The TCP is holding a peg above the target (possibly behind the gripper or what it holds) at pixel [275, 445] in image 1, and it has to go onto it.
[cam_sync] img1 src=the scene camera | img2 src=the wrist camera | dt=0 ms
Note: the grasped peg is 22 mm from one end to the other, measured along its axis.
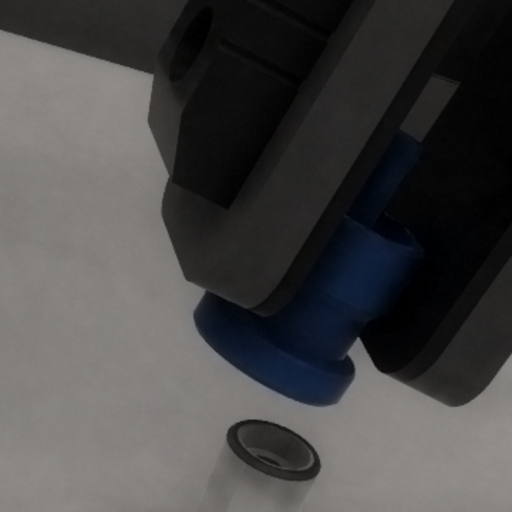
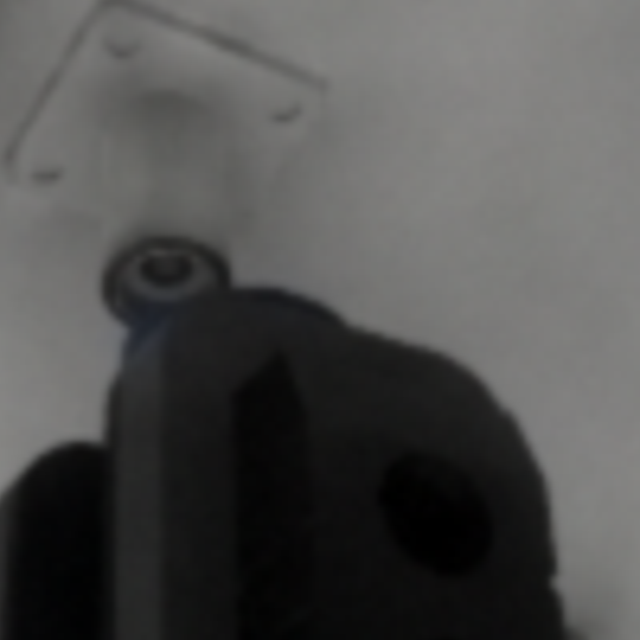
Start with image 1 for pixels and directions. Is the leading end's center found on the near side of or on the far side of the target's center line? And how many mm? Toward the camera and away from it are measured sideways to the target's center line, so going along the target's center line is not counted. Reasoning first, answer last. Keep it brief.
Image 1: leading end at [263, 360], target at [275, 445]
Image 2: leading end at [237, 346], target at [167, 291]
Let g be the gap along the axis, d the offset away from image 1's camera, and s the offset to the right in image 1
s ≈ -3.7 mm
In image 1 it looks 6.2 mm out along the axis: 0.89 g + 0.46 d + 0.01 s = 6.2
In image 2 it looks 4.2 mm across the axis (right is positive): 0.65 d - 0.76 s = 4.2
Solving: g = 5.9 mm, d = 2.1 mm
Answer: Far side, 2.1 mm
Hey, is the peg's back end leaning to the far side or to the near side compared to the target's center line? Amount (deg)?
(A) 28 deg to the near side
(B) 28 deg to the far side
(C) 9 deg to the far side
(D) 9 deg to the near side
C
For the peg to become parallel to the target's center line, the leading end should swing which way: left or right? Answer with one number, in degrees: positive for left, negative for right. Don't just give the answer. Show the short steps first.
Leading end at [263, 360]
20 mm back along its center line: [392, 157]
If it were straight, that would be at [353, 147]
The difference has a component of 39.6 px right
At about 12.6 px/mm, that's 39.6 / 12.6 = 3.1 mm
Its back end leans asin(3.1 / 20) = 9° that way, so its leading end points left
Answer: -9
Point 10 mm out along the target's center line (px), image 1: [319, 345]
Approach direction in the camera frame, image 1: [-0.34, 0.84, 0.43]
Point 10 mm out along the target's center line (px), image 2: [171, 407]
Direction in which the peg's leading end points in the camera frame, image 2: [-0.07, -0.79, 0.61]
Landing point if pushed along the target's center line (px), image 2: [232, 279]
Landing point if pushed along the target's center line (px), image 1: [239, 418]
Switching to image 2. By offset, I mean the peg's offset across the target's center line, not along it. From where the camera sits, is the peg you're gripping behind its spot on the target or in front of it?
In front
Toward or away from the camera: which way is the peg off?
Toward the camera
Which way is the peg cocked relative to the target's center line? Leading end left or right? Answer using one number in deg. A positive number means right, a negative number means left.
1
